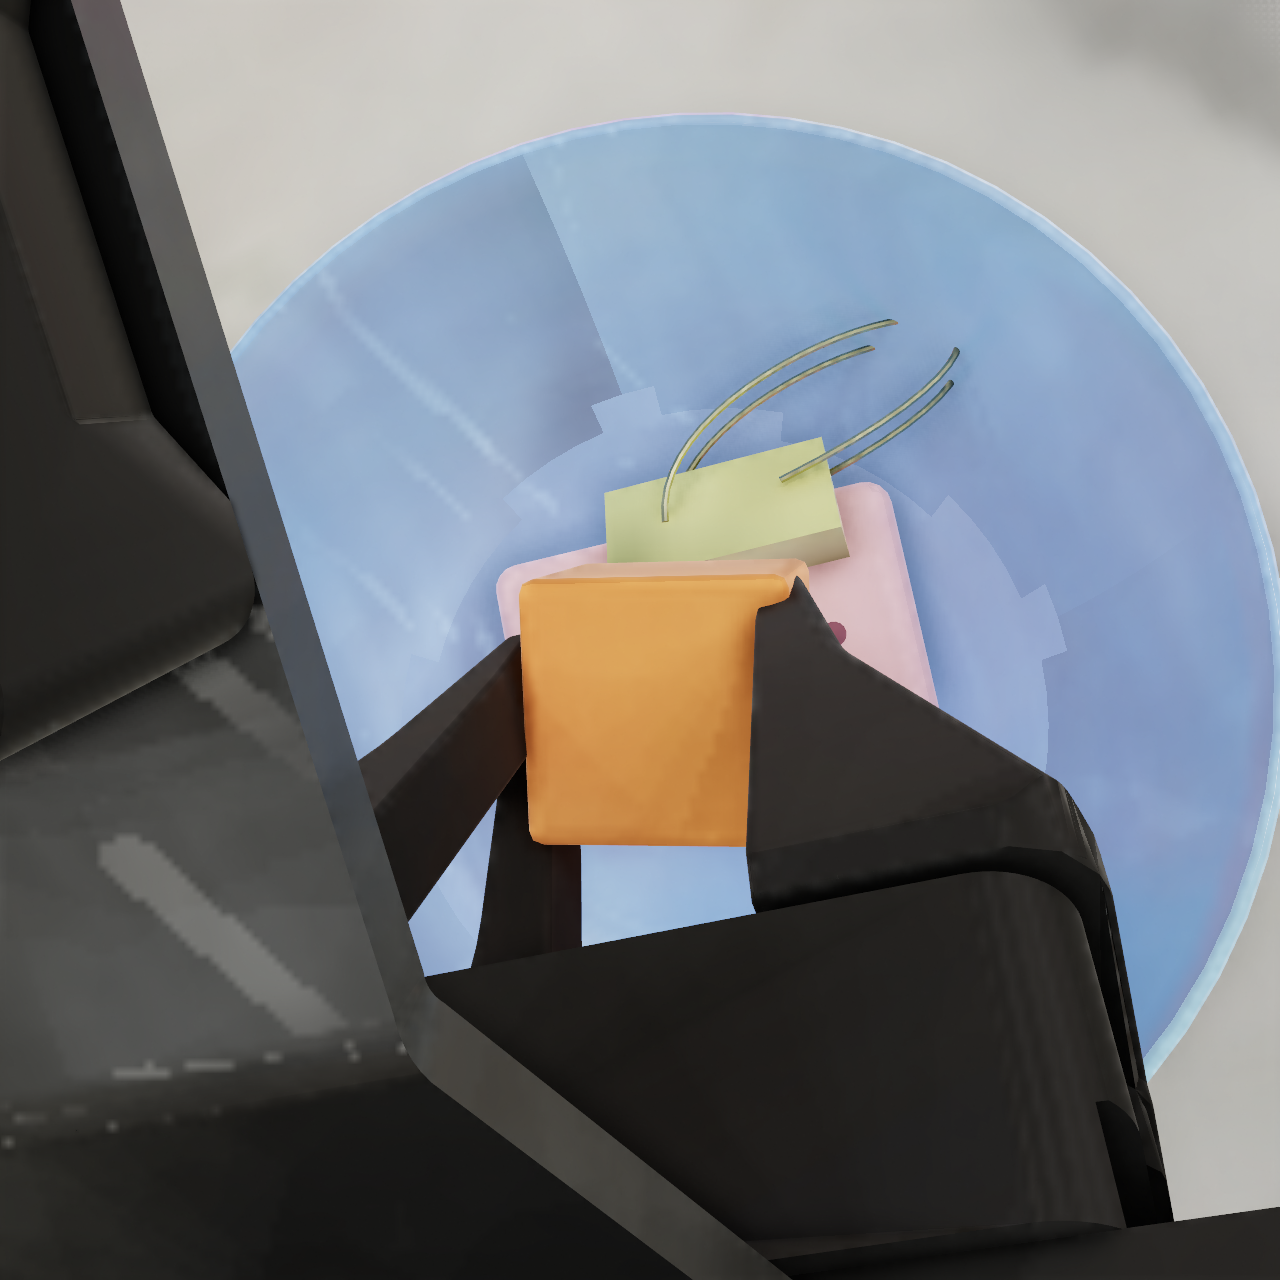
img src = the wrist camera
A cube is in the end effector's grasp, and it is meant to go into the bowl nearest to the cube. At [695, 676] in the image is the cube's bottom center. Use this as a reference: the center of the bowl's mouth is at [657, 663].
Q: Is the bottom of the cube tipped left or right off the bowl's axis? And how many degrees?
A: right, 2°
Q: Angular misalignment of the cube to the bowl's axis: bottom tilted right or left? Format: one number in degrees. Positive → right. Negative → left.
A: 2
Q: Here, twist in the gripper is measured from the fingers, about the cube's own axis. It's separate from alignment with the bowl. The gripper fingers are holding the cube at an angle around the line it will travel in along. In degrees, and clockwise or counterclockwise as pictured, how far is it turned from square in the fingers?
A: 12 degrees, clockwise
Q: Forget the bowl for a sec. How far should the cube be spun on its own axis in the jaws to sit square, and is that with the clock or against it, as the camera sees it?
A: 12 degrees against the clock
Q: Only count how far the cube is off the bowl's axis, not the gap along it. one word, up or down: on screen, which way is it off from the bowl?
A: down
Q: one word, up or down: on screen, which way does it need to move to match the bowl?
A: up
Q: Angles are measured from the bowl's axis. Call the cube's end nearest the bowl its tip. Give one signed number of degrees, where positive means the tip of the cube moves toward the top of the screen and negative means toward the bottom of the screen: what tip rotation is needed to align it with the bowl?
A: -17
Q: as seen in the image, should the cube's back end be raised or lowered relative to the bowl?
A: it should be raised.
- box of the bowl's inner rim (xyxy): [117, 124, 1273, 1277]
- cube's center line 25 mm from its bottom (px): [657, 710]
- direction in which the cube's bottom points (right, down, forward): [0.19, -0.11, 0.97]
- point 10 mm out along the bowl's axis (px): [643, 649]
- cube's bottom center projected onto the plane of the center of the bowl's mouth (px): [702, 685]
